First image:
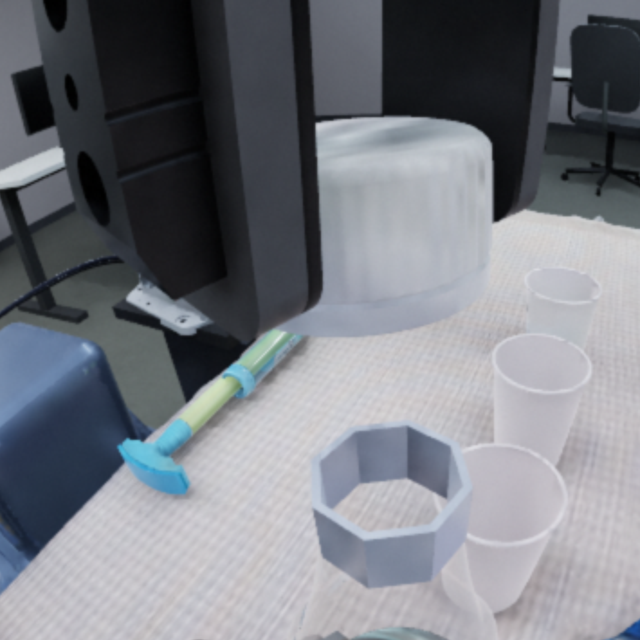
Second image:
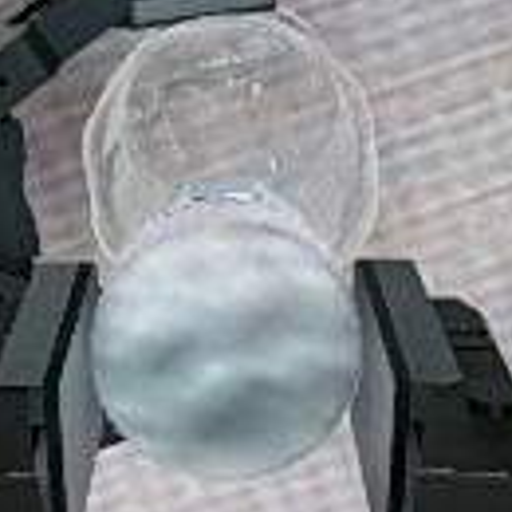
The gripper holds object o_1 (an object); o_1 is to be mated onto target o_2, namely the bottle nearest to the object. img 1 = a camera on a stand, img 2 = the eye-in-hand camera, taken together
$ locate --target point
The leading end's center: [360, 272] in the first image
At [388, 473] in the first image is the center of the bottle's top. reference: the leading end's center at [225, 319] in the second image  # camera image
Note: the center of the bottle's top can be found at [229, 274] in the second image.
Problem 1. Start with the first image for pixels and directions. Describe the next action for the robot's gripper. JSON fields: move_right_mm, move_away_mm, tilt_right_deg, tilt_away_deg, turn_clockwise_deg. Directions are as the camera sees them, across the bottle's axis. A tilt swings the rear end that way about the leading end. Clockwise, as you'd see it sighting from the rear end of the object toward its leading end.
{"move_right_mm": 1.9, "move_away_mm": -2.0, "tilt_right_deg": 0, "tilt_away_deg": -1, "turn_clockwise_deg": 0}
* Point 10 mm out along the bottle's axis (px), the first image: [386, 425]
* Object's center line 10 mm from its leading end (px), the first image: [352, 193]
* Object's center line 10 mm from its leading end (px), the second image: [226, 342]
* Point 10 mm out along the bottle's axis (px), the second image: [228, 292]
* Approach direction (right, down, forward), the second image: [0.05, -0.27, 0.96]
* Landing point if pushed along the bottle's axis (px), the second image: [228, 256]
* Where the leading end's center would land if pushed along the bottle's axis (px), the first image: [375, 465]

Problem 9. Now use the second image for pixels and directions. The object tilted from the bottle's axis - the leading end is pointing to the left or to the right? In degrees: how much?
1° left
